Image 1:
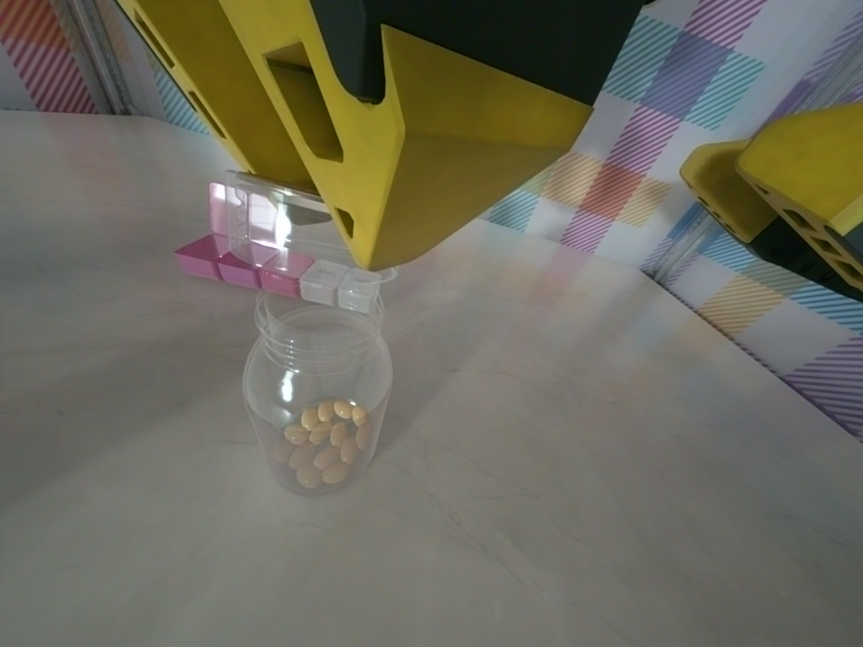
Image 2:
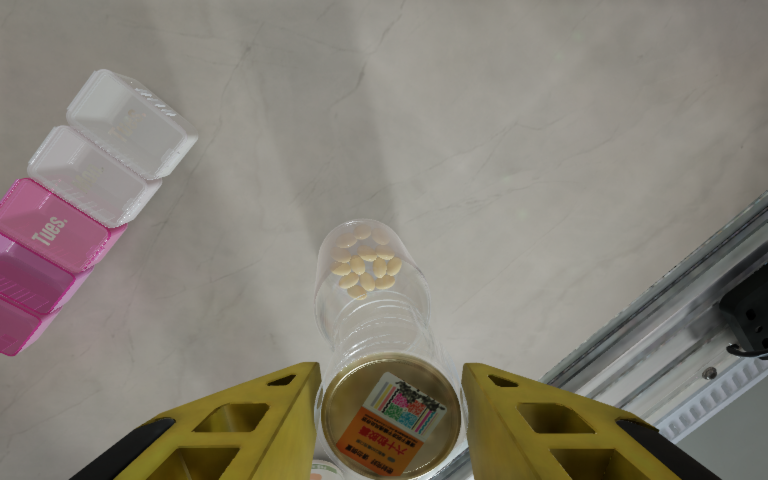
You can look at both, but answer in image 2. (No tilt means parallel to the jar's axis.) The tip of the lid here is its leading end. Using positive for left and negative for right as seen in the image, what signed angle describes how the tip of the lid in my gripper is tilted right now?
-9°

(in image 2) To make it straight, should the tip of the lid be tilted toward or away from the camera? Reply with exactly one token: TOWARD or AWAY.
TOWARD

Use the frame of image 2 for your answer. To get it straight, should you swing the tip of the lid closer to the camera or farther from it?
closer

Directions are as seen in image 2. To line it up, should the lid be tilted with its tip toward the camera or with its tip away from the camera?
Tilt it 12° with its tip toward the camera.
